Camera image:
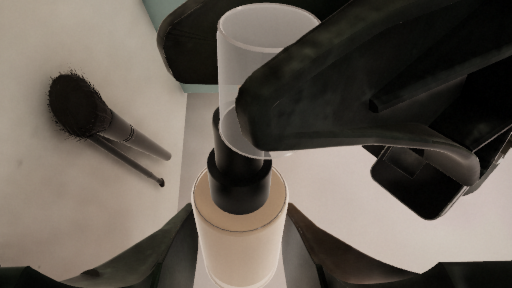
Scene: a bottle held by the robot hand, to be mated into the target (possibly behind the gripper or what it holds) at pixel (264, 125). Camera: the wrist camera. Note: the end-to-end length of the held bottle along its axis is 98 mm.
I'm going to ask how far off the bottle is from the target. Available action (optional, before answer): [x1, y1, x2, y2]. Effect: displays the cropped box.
[120, 30, 340, 250]
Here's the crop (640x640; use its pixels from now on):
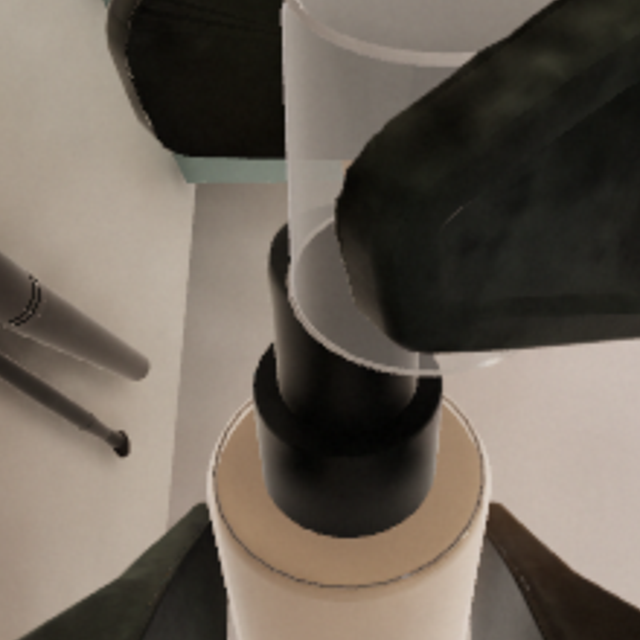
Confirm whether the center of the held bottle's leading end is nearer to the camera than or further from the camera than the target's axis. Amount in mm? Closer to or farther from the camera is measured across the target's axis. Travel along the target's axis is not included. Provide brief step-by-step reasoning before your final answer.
Leading end at (345, 248), target at (421, 279)
Gap along the axis ≈ 8.6 mm
Pushed straight in, it lands at (344, 178)
Its miss has a component of 98.7 px further from the camera
Scale that way ≈ 6.96 px/mm
Offset = 98.7 / 6.96 = 14.2 mm
Final answer: Further, 14.2 mm
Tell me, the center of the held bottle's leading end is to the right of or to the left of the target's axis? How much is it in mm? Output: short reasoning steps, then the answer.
Leading end at (345, 248), target at (421, 279)
Gap along the axis ≈ 8.6 mm
Pushed straight in, it lands at (344, 178)
Its miss has a component of 78.9 px to the left
Scale that way ≈ 11.11 px/mm
Offset = 78.9 / 11.11 = 7.1 mm
Final answer: Left, 7.1 mm
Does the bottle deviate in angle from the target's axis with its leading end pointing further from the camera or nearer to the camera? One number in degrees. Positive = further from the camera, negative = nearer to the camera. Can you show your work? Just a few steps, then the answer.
Leading end at (345, 248)
50 mm back along its center line: (350, 515)
If it were straight, that would be at (350, 526)
The difference has a component of 10.9 px further from the camera
At about 6.08 px/mm, that's 10.9 / 6.08 = 1.8 mm
Its rear end leans asin(1.8 / 50) = 2° that way, so its leading end points nearer to the camera
Final answer: -2
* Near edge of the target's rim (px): (424, 372)
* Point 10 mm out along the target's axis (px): (416, 360)
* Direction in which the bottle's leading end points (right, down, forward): [0.02, -0.68, -0.73]
